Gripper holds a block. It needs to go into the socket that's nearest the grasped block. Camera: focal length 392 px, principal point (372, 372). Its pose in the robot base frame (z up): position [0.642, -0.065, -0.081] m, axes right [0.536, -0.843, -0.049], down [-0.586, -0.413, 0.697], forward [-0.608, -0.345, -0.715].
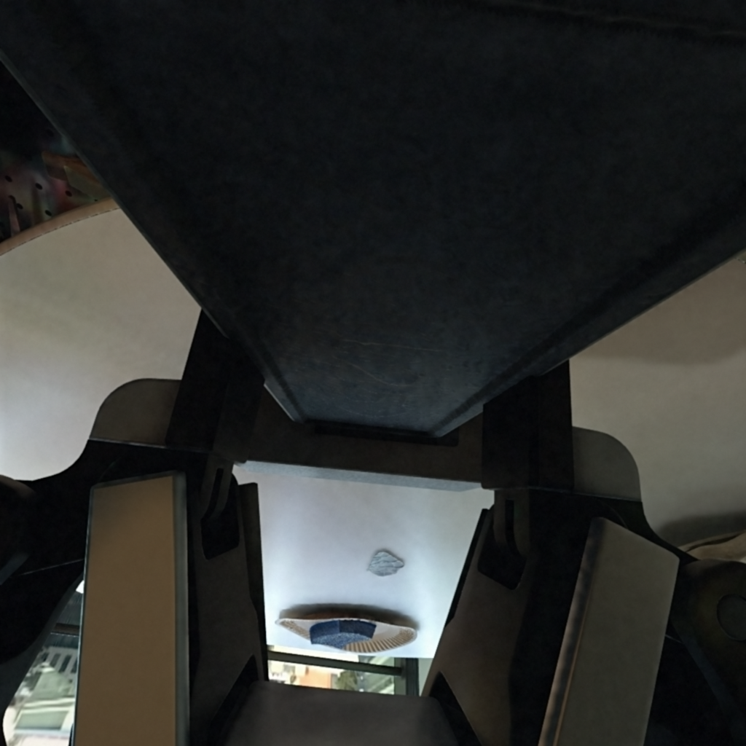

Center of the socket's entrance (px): (385, 392)
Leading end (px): (371, 387)
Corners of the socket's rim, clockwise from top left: (317, 341), (459, 356), (458, 447), (304, 432)
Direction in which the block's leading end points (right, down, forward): [-0.06, 0.29, 0.96]
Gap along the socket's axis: 1.4 mm
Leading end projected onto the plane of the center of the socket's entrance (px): (370, 389)
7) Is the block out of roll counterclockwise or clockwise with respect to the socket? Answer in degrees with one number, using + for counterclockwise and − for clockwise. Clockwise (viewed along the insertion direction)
-1
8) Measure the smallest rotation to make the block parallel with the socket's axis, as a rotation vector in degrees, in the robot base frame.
[-1, 3, 0]
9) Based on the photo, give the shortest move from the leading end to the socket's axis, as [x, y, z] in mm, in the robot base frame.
[2.1, -4.9, 0.6]
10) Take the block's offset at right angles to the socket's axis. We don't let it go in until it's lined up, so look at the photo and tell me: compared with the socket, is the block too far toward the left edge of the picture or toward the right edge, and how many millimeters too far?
Toward the left edge, 5.4 mm
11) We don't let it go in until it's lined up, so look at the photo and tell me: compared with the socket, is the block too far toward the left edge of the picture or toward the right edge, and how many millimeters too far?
Toward the left edge, 5.4 mm
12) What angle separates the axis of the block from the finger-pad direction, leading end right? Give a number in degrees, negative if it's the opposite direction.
1
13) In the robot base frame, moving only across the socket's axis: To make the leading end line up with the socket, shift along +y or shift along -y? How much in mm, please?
-y, 4.9 mm
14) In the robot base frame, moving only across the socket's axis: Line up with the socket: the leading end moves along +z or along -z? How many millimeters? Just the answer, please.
+z, 0.6 mm
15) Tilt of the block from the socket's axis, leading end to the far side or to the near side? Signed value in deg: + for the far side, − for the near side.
4
